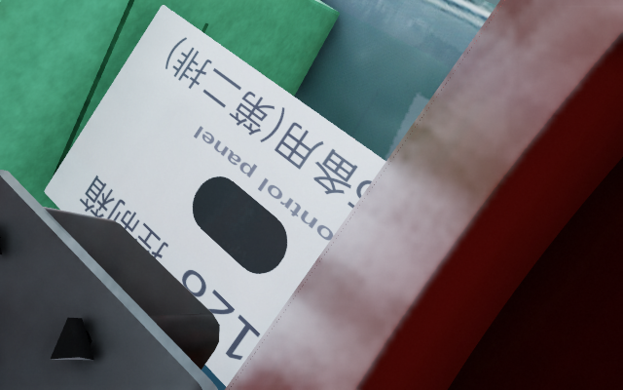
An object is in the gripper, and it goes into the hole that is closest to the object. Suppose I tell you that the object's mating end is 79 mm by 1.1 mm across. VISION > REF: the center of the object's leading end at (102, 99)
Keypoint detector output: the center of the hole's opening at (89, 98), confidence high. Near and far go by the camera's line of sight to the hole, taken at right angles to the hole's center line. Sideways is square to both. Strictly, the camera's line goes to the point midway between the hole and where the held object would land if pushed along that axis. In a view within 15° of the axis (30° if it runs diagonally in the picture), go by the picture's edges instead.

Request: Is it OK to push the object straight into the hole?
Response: No. Twist the object 12° counterclockwise, as seen from its rear end. Move the object 3 mm down in the image and 5 mm away from the camera. Then push it straight in.
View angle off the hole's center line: 45°
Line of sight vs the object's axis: 45°
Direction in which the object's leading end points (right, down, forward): [-0.71, -0.56, 0.43]
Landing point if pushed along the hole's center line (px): (86, 85)
